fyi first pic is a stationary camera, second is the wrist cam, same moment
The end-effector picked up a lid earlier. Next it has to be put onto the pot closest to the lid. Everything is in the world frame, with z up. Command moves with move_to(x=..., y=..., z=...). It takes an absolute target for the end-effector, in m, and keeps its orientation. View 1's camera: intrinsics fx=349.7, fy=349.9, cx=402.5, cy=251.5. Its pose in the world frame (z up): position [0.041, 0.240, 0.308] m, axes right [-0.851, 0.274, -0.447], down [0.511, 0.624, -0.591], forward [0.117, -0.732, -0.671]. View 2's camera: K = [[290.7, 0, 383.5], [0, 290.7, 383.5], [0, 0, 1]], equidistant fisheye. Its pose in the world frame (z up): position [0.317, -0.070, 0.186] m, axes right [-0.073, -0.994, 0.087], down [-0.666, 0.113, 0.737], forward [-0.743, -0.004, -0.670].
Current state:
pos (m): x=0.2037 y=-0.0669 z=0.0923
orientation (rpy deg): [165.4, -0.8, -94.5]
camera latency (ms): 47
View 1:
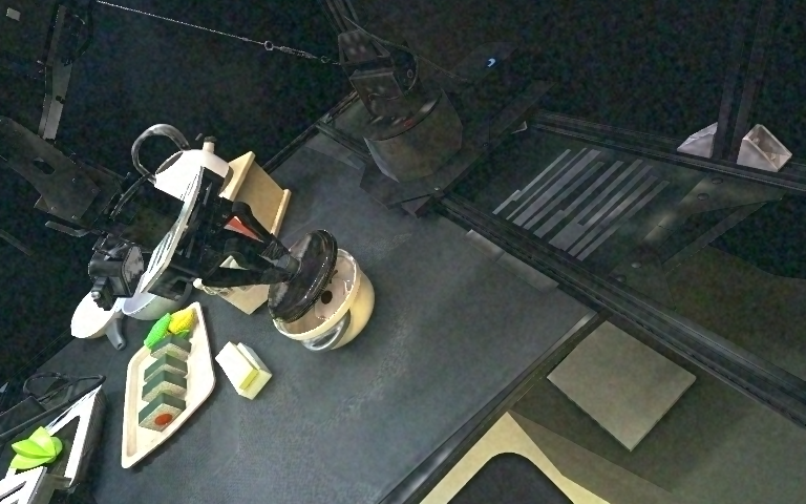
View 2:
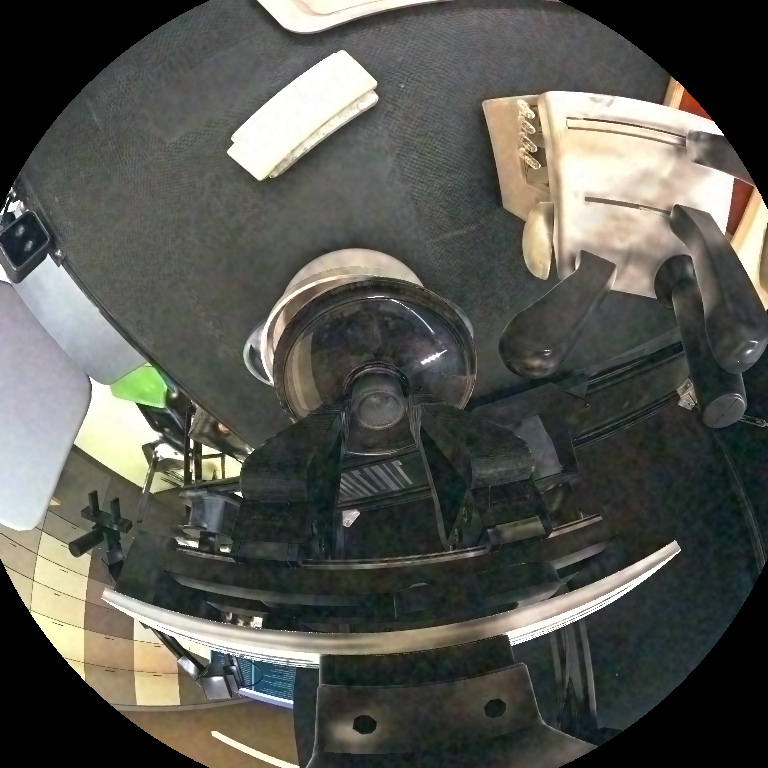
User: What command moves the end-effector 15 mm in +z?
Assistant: move_to(x=0.2037, y=-0.0669, z=0.1073)

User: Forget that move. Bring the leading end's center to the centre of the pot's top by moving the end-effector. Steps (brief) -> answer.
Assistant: Now at x=0.2037 y=-0.0669 z=0.0923
Move by x=-0.0003 y=0.0110 z=-0.0148
x: 0.2037 - 0.0003 = 0.2034
y: -0.0669 + 0.0110 = -0.0559
z: 0.0923 - 0.0148 = 0.0775
So: move_to(x=0.2034, y=-0.0559, z=0.0775)
